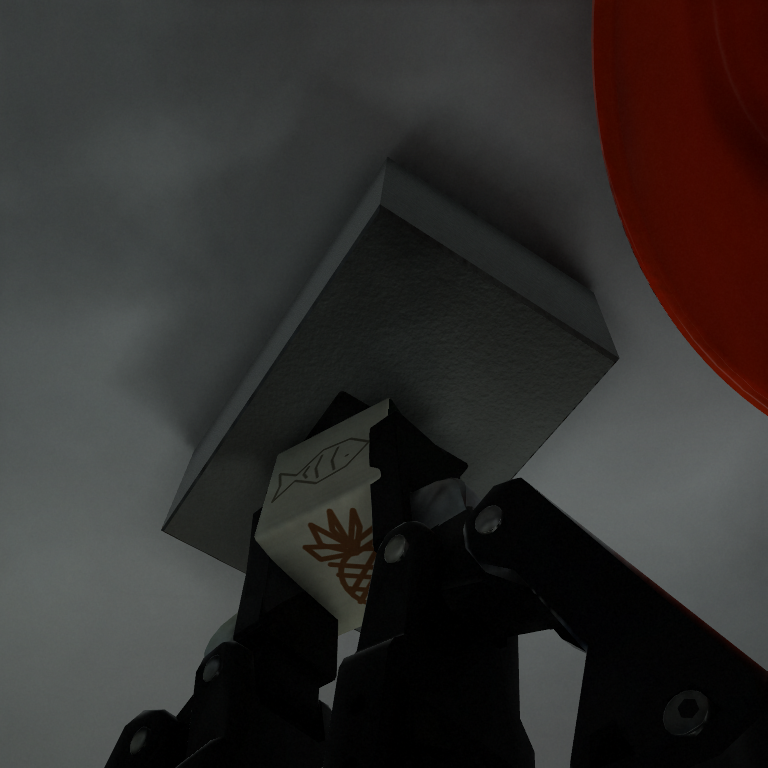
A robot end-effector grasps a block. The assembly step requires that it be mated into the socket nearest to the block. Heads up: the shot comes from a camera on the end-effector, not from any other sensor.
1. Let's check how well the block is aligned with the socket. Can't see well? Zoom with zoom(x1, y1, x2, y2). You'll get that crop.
zoom(220, 190, 640, 610)
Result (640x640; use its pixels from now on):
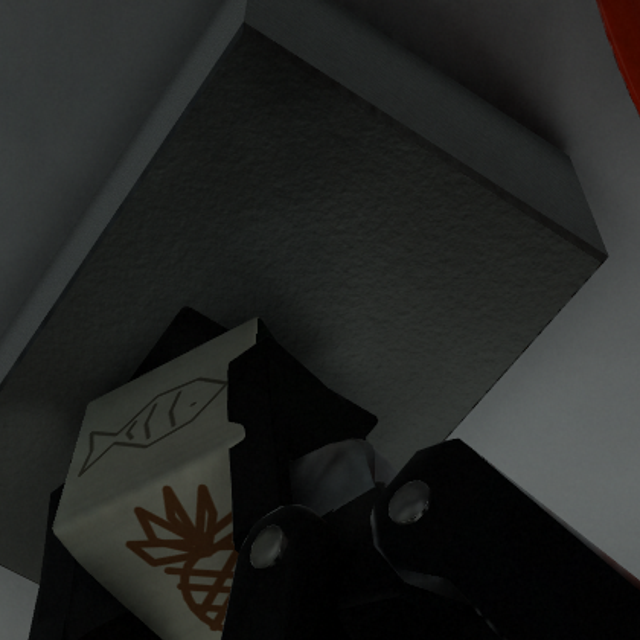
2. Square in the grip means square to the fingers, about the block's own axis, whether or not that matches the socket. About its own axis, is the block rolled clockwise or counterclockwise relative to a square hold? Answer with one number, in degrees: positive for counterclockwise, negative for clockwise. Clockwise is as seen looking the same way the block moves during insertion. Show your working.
Across its leading end, its midline runs from [142, 475] to [313, 391]
Square in the fingers, that would run from [150, 484] to [305, 381]
So it's rolled about 8° clockwise
=> -8
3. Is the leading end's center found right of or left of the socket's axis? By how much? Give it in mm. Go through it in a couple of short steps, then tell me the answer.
Leading end at [225, 434], socket at [221, 442]
Gap along the axis ≈ 1.1 mm
Pushed straight in, it lands at [226, 430]
Its miss has a component of 3.3 px right
Scale that way ≈ 6.65 px/mm
Offset = 3.3 / 6.65 = 0.5 mm
=> right, 0.5 mm
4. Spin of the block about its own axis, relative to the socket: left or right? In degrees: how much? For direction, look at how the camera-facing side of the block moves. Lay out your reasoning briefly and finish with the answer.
Across its leading end, its midline runs from [142, 475] to [313, 391]
Matched to the socket, that would run from [173, 501] to [282, 362]
So it's rolled about 25° right
=> right, 25 degrees
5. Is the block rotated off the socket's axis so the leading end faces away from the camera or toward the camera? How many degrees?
away, 1 degree
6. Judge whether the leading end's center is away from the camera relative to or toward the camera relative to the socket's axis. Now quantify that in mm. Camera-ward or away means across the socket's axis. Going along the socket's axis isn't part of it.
toward, 2.4 mm
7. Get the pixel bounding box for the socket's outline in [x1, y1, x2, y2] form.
[66, 304, 381, 567]
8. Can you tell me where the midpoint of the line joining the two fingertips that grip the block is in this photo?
[202, 450]
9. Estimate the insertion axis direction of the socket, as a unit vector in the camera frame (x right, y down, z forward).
[0.05, -0.48, 0.87]
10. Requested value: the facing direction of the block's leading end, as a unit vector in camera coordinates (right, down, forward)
[0.06, -0.47, 0.88]
